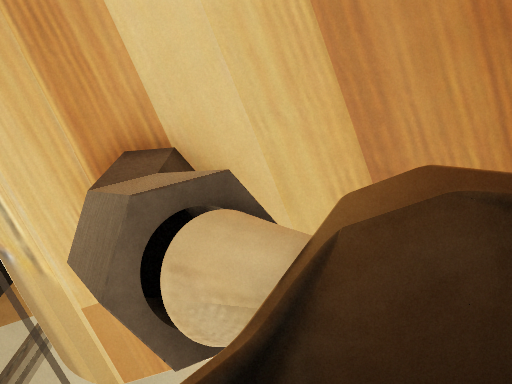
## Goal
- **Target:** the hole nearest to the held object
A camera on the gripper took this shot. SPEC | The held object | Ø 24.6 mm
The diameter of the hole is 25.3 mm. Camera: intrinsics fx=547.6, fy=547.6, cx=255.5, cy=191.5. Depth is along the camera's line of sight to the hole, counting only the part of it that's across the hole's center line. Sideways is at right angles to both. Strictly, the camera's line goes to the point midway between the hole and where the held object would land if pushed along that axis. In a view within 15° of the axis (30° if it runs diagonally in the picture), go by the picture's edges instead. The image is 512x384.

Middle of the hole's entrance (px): [203, 269]
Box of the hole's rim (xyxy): [140, 205, 261, 332]
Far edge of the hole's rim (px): [256, 291]
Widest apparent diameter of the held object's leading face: 137 px
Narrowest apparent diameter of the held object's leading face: 120 px
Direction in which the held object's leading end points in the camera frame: [-0.50, 0.06, 0.87]
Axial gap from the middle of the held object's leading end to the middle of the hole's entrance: 10 mm
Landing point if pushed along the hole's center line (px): [205, 269]
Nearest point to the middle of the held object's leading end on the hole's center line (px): [221, 276]
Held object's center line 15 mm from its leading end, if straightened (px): [258, 291]
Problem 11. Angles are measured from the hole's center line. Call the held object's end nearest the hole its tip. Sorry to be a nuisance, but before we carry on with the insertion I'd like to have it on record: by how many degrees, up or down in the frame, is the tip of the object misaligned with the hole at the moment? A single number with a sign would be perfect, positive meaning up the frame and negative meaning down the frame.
-6°
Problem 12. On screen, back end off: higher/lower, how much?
Higher, 6°
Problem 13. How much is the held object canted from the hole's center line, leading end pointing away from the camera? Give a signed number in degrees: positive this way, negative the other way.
-3
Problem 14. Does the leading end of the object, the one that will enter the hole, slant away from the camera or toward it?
toward
